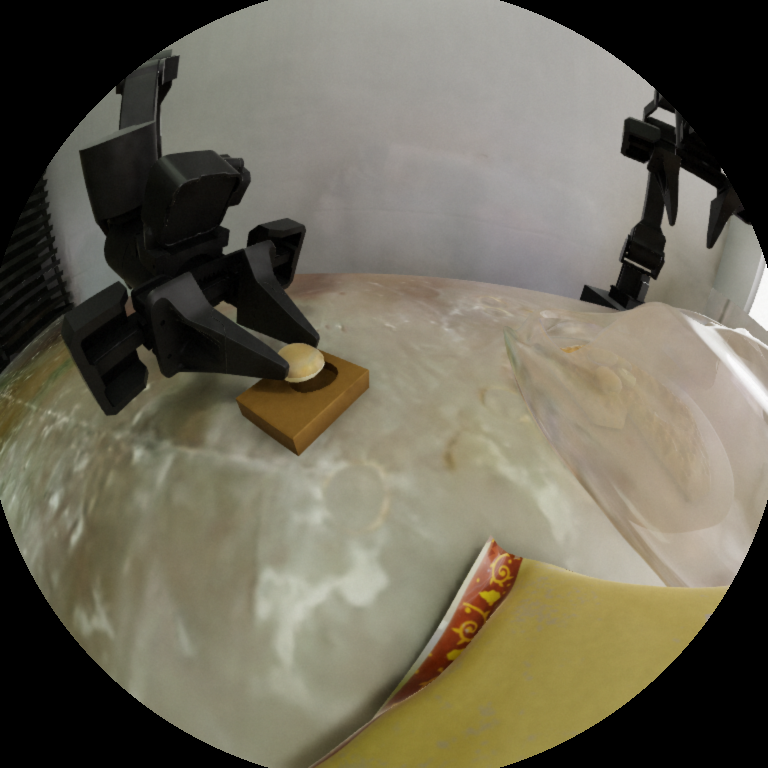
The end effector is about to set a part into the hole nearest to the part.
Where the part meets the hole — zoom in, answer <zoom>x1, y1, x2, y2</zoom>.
<zoom>230, 290, 370, 430</zoom>
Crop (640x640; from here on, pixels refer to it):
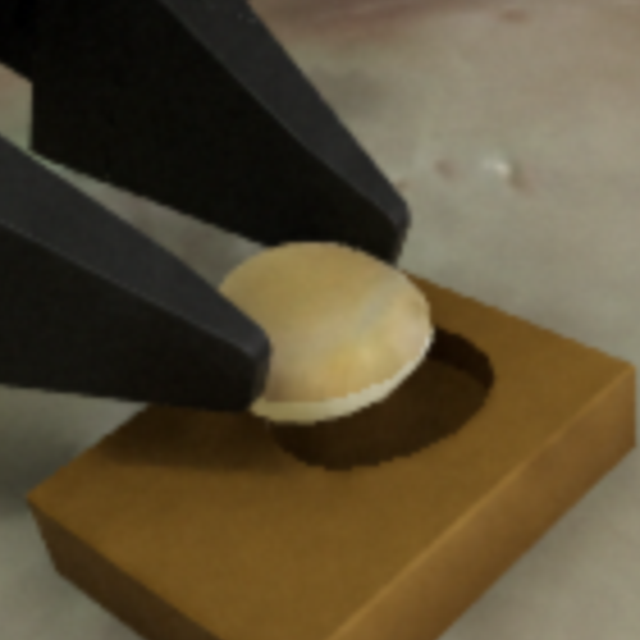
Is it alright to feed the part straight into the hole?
No. Swing the part's top 6 degrees left and 5 degrees away from the camera, pivoting on its lower end. Move the part 6 mm right. Then guide it straight in.
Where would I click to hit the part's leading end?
(316, 355)
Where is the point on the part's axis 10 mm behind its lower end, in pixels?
(314, 290)
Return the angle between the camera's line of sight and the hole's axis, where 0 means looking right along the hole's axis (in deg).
53 degrees
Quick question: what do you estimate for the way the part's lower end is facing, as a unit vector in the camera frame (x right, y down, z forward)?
[-0.17, 0.72, 0.67]
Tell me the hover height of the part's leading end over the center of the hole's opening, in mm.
6 mm
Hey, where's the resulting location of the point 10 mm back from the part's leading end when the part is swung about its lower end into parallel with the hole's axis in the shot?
(304, 287)
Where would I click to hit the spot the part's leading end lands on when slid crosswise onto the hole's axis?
(364, 344)
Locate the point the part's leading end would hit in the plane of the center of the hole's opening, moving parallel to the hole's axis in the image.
(323, 396)
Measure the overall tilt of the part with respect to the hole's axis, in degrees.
8 degrees
